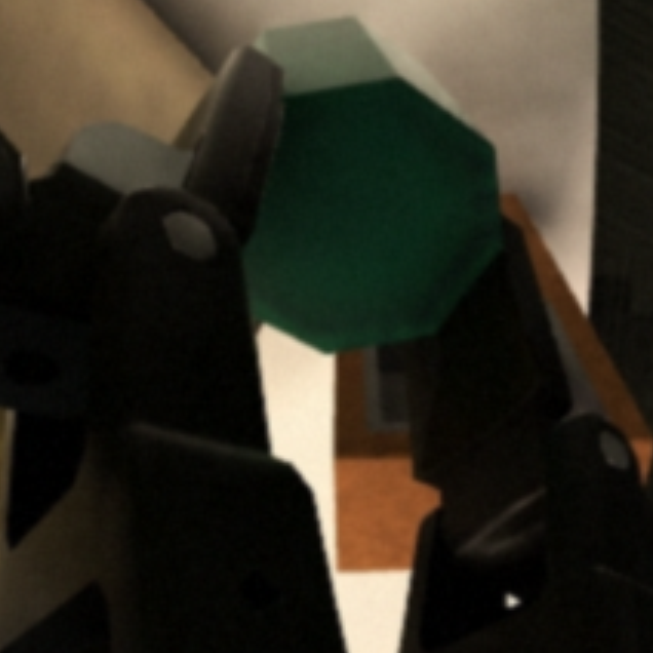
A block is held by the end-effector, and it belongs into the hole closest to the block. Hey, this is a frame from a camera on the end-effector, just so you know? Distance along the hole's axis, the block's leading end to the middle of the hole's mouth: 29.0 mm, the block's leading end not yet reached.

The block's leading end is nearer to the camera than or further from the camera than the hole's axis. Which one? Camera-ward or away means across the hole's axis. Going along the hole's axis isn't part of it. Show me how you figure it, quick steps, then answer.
Leading end at [360, 274], hole at [472, 357]
Gap along the axis ≈ 29.0 mm
Pushed straight in, it lands at [359, 417]
Its miss has a component of 64.9 px nearer to the camera
Scale that way ≈ 3.01 px/mm
Offset = 64.9 / 3.01 = 21.6 mm
Final answer: Nearer

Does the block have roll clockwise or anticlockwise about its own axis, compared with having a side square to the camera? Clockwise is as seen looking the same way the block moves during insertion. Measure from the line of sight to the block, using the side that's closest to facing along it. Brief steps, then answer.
Across its leading end, its midline runs from [303, 285] to [416, 264]
Square to the camera, that would run from [303, 283] to [416, 266]
So it's rolled about 4° anticlockwise
Final answer: Anticlockwise

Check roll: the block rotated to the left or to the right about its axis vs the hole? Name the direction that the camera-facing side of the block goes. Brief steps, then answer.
Across its leading end, its midline runs from [303, 285] to [416, 264]
Matched to the hole, that would run from [303, 281] to [417, 267]
So it's rolled about 7° to the right
Final answer: Right

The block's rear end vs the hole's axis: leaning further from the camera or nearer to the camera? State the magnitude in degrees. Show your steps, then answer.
If it were straight, the block would be seen about 63° from end-on
It's seen about 59° from end-on
Its rear end leans 63 - 59 = 4° nearer to the camera, so its leading end points further from the camera
Final answer: Nearer, 4°

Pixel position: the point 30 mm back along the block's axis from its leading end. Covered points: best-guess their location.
[334, 98]

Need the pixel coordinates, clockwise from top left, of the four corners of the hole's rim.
[373, 309], [541, 306], [592, 412], [381, 422]
